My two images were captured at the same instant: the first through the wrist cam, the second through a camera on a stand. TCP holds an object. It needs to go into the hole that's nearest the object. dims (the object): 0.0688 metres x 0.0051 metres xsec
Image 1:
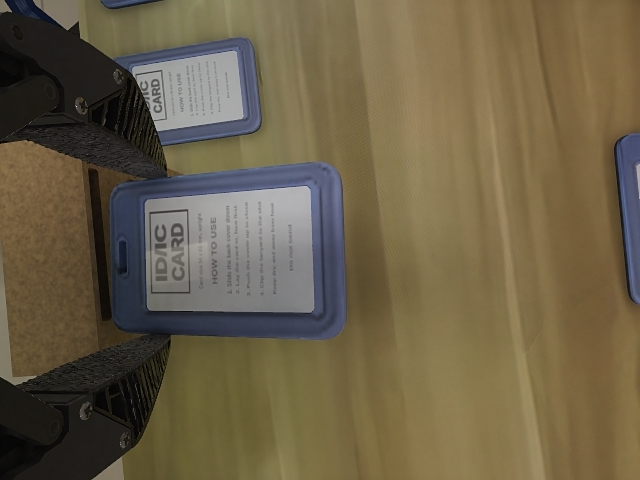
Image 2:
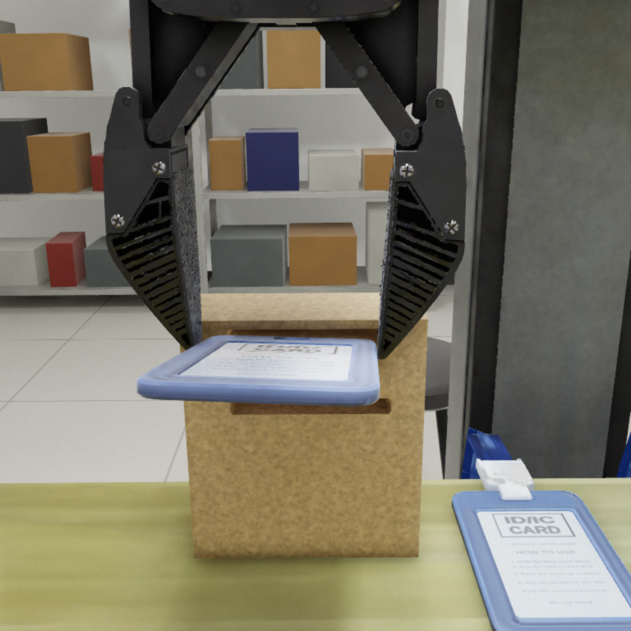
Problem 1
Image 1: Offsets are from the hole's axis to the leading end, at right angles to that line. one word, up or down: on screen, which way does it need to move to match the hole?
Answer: up

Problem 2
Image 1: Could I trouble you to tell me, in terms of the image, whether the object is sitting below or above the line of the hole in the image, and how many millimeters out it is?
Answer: Below, 6.7 mm

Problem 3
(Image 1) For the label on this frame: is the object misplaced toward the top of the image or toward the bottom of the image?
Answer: Bottom

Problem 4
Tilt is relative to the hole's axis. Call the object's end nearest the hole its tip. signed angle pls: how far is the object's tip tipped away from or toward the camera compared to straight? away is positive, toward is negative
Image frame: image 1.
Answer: +12°

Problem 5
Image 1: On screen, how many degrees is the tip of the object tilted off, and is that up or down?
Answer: 3°, up
